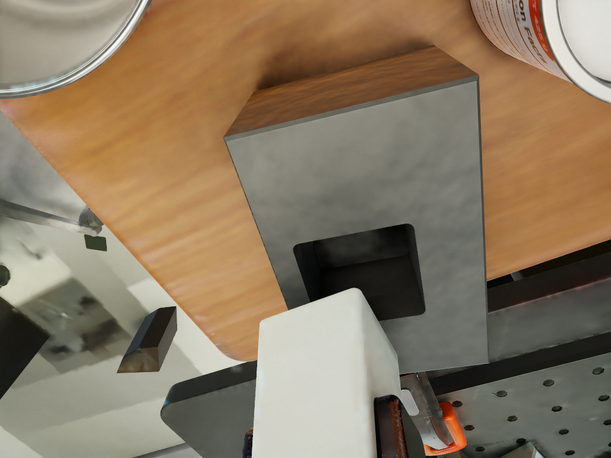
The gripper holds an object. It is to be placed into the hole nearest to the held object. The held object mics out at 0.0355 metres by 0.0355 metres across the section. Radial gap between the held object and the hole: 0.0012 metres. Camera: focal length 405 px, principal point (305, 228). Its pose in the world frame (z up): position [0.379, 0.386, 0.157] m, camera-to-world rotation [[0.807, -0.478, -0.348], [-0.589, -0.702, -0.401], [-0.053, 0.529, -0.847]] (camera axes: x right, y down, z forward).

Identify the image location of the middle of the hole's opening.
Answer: (361, 281)
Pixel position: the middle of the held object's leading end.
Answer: (329, 338)
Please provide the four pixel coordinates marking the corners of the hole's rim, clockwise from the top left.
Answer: (291, 245), (413, 222), (426, 314), (319, 329)
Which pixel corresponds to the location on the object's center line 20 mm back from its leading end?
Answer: (331, 390)
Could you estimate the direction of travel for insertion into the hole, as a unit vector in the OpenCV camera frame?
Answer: [0.05, -0.53, 0.85]
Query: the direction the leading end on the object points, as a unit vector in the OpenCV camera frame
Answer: [0.03, -0.54, 0.84]
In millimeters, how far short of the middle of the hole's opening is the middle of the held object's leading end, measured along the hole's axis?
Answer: 9.1 mm
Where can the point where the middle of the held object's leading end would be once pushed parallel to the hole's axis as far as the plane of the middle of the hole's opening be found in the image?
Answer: (329, 318)
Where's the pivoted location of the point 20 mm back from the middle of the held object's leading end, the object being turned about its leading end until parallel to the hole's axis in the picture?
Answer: (329, 389)
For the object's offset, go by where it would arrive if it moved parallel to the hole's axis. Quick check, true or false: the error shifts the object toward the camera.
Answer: False
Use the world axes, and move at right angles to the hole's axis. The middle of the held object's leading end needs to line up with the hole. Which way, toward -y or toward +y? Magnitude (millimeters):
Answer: 8.2 mm +y
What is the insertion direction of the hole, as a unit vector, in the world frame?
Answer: [0.00, 0.00, -1.00]
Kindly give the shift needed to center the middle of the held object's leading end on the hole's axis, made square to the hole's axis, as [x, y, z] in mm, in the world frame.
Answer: [18.4, 8.2, 0.0]
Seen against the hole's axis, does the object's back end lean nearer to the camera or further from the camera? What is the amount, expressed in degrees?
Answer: 1° further
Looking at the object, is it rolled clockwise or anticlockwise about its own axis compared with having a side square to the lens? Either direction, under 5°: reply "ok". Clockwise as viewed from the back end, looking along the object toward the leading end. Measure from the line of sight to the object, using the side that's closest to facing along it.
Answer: anticlockwise
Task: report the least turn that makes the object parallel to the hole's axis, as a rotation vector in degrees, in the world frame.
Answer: [-1, -1, 0]
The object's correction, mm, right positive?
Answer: 11.4 mm
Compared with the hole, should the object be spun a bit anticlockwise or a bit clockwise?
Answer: clockwise
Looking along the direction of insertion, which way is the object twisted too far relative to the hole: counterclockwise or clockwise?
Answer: counterclockwise
